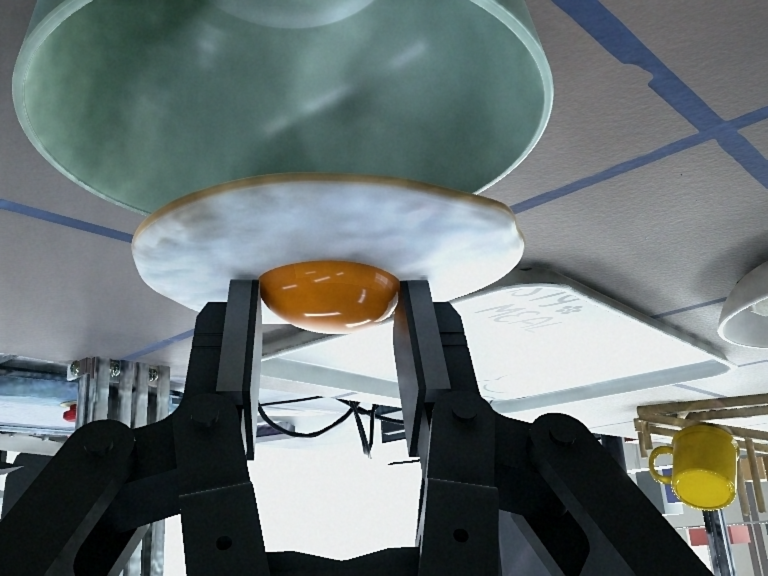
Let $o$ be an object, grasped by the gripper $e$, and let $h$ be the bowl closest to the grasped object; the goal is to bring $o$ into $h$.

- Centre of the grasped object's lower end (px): [332, 254]
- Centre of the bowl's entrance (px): [294, 137]
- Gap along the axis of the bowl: 23 mm
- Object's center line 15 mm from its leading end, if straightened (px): [334, 312]
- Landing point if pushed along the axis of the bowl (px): [328, 170]
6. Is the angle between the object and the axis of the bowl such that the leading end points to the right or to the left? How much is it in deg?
Right, 1°
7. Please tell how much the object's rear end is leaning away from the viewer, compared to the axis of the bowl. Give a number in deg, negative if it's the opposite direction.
+1
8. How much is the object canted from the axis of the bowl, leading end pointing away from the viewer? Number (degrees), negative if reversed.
-1
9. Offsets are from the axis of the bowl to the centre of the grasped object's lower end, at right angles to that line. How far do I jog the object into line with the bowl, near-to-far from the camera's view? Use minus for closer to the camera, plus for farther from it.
-17 mm
